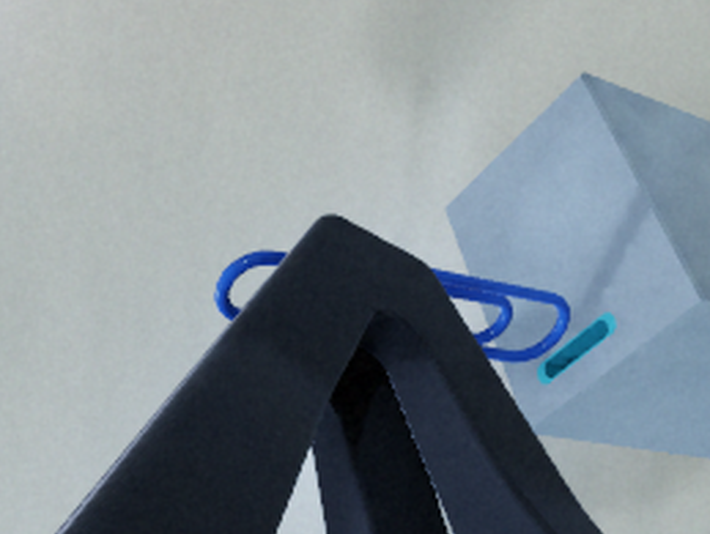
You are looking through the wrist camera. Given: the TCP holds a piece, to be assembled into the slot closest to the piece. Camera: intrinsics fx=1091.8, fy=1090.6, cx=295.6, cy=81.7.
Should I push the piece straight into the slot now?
Not yet. Roll the piece 17° clockwise, as seen from its back end. Move the piece 1.7 mm toward the bottom of the picture and 0.8 mm toward the viewer. Then push it straight in.

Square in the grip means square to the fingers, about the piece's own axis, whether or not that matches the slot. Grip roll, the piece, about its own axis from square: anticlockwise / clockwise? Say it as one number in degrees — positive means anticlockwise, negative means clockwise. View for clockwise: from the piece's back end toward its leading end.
14

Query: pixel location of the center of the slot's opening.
(575, 349)

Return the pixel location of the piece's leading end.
(562, 332)

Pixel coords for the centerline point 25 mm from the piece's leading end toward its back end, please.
(411, 307)

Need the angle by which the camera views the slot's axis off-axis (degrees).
42°

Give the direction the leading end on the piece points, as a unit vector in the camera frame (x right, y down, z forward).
[0.82, 0.24, 0.52]

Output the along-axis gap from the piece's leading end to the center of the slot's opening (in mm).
2.0 mm

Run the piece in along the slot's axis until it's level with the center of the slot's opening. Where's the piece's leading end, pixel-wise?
(573, 335)

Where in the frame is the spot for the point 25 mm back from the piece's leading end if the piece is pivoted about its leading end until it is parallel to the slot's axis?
(411, 301)
